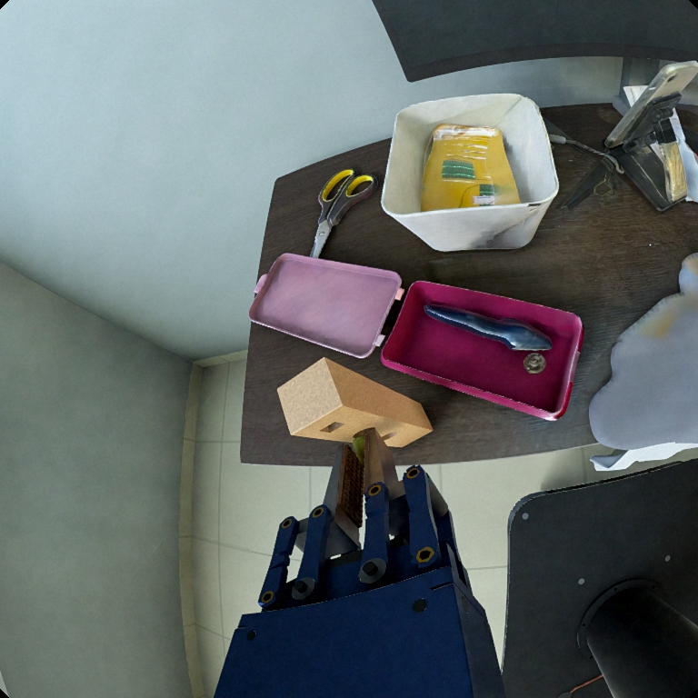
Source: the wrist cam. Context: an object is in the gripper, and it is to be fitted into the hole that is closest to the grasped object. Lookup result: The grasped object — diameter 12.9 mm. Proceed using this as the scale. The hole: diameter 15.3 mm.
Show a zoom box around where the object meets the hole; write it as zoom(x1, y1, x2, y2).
zoom(320, 380, 420, 480)
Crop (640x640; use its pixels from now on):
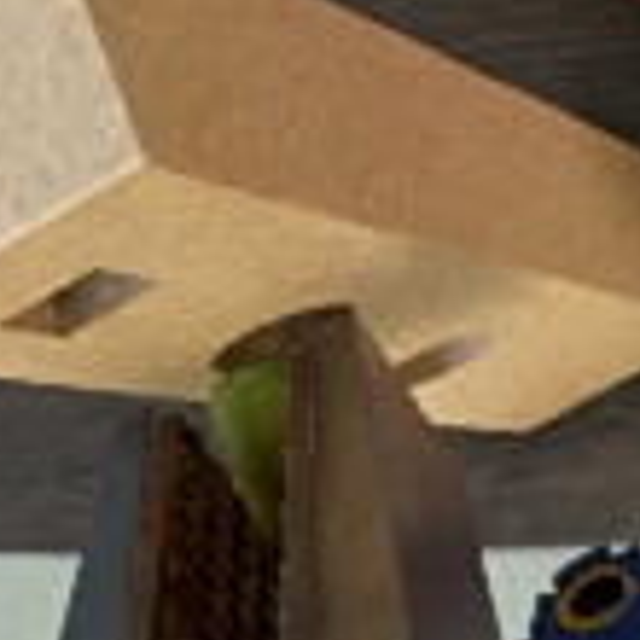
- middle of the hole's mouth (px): x=283, y=339
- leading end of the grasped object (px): x=265, y=372
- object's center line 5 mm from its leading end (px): x=283, y=418
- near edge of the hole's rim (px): x=276, y=319
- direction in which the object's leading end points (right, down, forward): [-0.34, -0.80, 0.50]
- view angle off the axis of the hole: 75°
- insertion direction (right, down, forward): [-0.35, -0.80, 0.49]
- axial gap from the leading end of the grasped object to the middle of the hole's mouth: 0.13 cm
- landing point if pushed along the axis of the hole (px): x=260, y=360
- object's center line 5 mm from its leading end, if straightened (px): x=283, y=418
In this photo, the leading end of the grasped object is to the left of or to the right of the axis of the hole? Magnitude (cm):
0.29 cm left
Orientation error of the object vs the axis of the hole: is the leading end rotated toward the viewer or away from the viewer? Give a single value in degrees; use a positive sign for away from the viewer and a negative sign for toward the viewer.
0
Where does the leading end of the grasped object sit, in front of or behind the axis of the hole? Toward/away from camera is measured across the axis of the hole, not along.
behind
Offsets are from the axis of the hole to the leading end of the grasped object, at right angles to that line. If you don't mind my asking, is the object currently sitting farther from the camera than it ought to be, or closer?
farther
